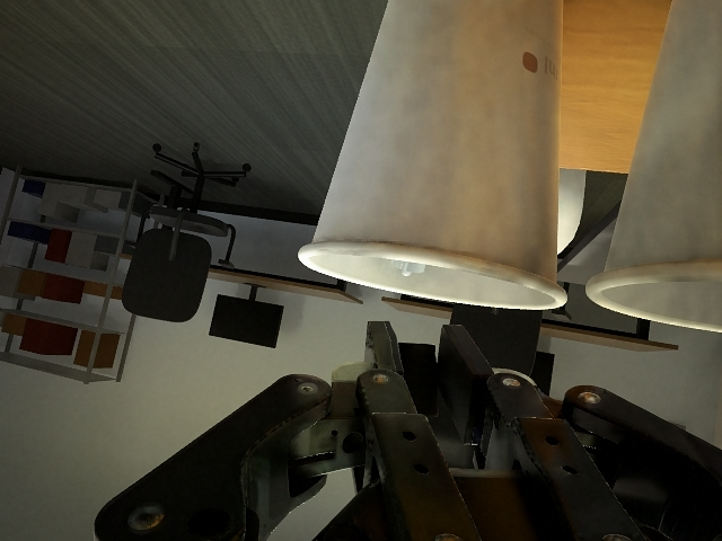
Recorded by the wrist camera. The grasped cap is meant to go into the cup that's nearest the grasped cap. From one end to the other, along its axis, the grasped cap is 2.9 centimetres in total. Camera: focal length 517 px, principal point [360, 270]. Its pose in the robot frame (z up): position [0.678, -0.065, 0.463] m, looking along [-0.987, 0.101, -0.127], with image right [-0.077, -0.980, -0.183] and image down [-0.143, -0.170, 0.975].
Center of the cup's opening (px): [427, 284]
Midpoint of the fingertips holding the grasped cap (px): [411, 347]
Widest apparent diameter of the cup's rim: 253 px
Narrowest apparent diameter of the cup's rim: 32 px
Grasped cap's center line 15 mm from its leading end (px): [410, 388]
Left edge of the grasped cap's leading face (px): [389, 342]
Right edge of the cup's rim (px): [554, 306]
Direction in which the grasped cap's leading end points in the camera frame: [0.05, -0.99, 0.16]
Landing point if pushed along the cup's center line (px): [422, 285]
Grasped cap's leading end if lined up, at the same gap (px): [417, 344]

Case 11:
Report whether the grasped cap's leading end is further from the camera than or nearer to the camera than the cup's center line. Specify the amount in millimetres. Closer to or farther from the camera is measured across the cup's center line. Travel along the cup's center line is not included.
Hard to tell from this view: probably between 1 mm nearer and 13 mm further. A closer look or another angle would help.

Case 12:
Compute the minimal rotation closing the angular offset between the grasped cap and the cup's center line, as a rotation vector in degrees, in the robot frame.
[-8, -1, 0]

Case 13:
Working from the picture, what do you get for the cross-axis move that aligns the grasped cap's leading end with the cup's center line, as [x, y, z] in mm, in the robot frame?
[3.5, -1.6, 0.0]

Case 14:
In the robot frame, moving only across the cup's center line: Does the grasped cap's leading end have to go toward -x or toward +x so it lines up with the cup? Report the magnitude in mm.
Unclear from this view: probably between 1 mm +x and 14 mm +x. I'd look again from closer, or from another side.

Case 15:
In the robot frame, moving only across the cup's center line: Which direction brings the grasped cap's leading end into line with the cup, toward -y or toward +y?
-y

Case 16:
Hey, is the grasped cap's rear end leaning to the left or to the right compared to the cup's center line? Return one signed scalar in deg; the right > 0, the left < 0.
8.0

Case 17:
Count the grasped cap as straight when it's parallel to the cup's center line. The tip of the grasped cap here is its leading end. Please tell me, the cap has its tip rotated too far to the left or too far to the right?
Too far to the left.
